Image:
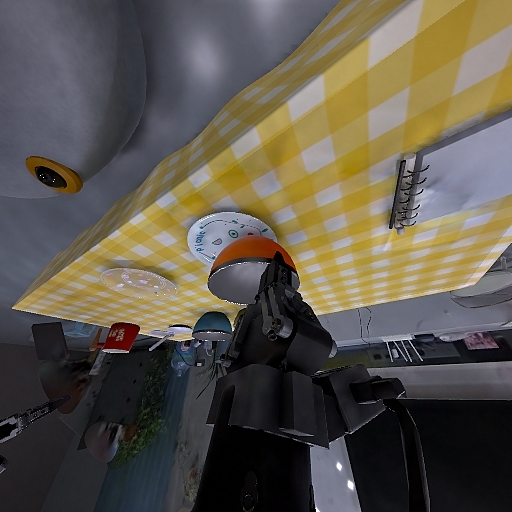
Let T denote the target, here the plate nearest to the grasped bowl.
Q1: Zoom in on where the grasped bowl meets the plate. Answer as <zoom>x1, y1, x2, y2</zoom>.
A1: <zoom>140, 110, 370, 340</zoom>
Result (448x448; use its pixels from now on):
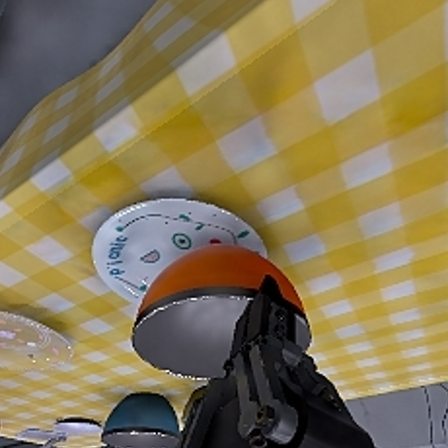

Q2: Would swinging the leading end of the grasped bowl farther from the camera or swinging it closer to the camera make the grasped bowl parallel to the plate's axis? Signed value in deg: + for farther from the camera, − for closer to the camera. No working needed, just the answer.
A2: 0

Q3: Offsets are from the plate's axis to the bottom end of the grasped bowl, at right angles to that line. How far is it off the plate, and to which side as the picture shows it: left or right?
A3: 32.1 mm to the right

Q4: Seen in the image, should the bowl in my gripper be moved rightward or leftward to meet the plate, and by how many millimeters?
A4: Leftward, 32.1 mm

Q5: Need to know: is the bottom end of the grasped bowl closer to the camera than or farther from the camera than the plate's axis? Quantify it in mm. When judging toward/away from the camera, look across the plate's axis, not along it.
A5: Can't tell exactly from this view: probably between 9.0 mm closer and 2.0 mm farther. A closer look or another angle would help.

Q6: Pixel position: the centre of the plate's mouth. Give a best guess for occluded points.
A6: (182, 269)

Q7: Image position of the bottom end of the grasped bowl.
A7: (221, 271)

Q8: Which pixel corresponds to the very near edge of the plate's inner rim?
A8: (180, 209)

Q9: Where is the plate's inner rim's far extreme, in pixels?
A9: (183, 311)

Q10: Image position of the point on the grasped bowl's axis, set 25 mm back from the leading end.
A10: (221, 296)

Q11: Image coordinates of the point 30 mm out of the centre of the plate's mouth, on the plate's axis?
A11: (179, 299)

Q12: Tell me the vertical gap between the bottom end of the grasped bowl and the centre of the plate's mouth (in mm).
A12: 3.3

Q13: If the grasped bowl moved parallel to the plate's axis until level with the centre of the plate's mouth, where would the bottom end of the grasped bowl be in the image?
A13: (221, 268)
